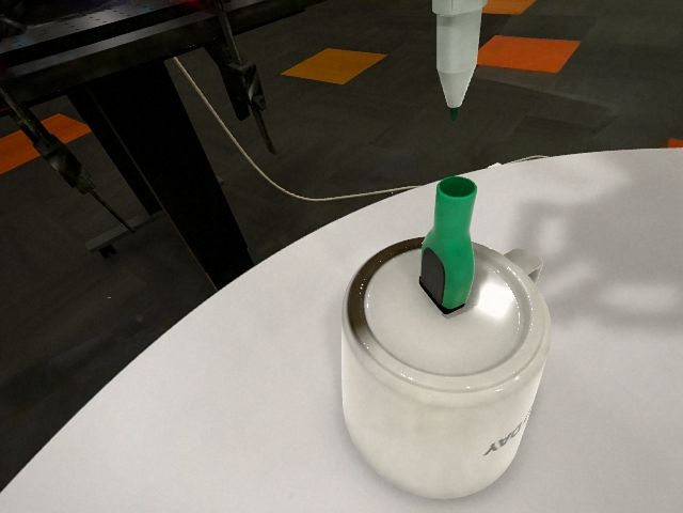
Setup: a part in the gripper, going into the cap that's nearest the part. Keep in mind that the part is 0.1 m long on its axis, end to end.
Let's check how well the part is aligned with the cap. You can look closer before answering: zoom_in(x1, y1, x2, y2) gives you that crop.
zoom_in(300, 0, 560, 260)
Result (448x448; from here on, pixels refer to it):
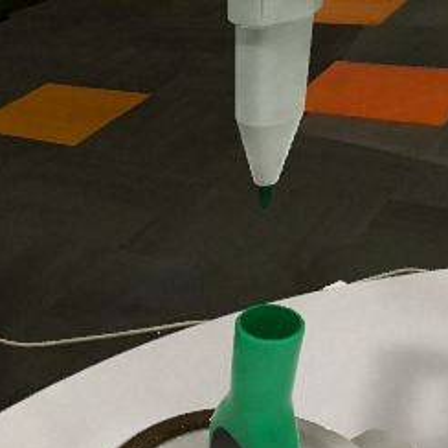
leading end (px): [264, 214]
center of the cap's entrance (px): [270, 322]
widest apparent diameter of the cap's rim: 61 px
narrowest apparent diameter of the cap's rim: 34 px
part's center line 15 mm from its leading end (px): [269, 103]
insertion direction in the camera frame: [0.12, 0.69, 0.71]
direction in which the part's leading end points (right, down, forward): [0.19, 0.65, 0.74]
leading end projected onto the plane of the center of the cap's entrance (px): [253, 313]
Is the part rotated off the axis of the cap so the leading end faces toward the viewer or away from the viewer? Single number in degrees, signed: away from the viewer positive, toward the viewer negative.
4
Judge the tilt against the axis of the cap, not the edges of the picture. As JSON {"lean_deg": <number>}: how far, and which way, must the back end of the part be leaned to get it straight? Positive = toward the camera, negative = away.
{"lean_deg": -4}
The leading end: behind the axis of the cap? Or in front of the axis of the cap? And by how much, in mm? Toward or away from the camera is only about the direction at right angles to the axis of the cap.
2 mm behind
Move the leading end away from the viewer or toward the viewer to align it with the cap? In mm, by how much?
2 mm toward
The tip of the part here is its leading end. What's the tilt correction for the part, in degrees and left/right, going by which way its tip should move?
3° left
